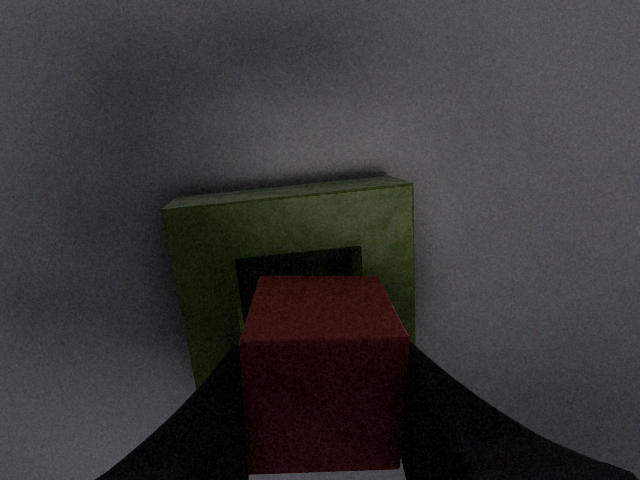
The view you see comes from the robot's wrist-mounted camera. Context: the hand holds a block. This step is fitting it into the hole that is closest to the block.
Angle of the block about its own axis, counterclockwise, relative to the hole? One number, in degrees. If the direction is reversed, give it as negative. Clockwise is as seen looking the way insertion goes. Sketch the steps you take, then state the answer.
Across its leading end, its midline runs from (261, 329) to (376, 327)
Matched to the hole, that would run from (262, 334) to (376, 323)
So it's rolled about 5° clockwise
Answer: -5

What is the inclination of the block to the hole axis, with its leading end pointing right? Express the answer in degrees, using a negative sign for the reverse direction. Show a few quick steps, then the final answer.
Leading end at (319, 328)
30 mm back along its center line: (323, 383)
If it were straight, that would be at (336, 381)
The difference has a component of 13.3 px left
At about 3.67 px/mm, that's 13.3 / 3.67 = 3.6 mm
Its tail end leans asin(3.6 / 30) = 7° that way, so its leading end points right
Answer: 7

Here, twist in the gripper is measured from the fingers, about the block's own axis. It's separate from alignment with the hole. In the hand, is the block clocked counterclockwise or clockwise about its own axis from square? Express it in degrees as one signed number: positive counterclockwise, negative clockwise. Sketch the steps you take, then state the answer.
Across its leading end, its midline runs from (261, 329) to (376, 327)
Square in the fingers, that would run from (261, 332) to (376, 325)
So it's rolled about 3° clockwise
Answer: -3

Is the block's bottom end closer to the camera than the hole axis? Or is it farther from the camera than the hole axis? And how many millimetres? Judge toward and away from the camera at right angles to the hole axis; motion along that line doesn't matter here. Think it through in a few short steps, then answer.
Leading end at (319, 328), hole at (302, 311)
Gap along the axis ≈ 5.1 mm
Pushed straight in, it lands at (317, 322)
Its miss has a component of 14.3 px farther from the camera
Scale that way ≈ 2.51 px/mm
Offset = 14.3 / 2.51 = 5.7 mm
Answer: 5.7 mm farther

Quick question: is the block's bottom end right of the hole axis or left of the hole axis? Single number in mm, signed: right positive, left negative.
3.8

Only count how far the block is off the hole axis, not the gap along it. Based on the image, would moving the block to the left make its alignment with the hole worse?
No

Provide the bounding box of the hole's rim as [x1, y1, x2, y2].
[229, 243, 367, 377]

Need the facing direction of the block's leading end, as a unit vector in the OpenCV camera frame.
[-0.04, -0.27, 0.96]

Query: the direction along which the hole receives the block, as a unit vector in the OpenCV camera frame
[-0.16, -0.26, 0.95]

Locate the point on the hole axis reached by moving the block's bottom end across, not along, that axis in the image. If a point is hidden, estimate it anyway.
(304, 318)

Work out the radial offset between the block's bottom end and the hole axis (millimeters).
6.9
